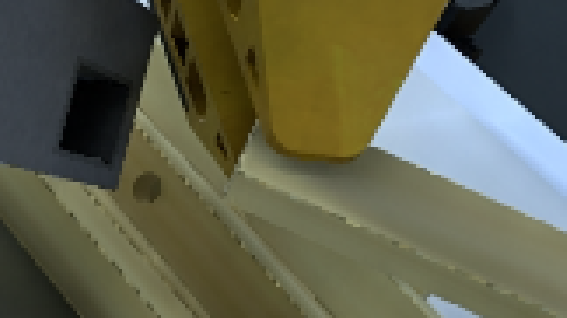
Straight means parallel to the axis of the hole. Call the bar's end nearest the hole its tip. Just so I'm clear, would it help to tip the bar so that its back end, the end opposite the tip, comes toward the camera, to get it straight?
Yes
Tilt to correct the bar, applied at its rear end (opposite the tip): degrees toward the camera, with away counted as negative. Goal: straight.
23.0°
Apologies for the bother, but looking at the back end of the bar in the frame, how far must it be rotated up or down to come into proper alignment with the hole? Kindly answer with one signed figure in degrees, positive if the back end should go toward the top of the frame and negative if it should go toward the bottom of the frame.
+12.0°
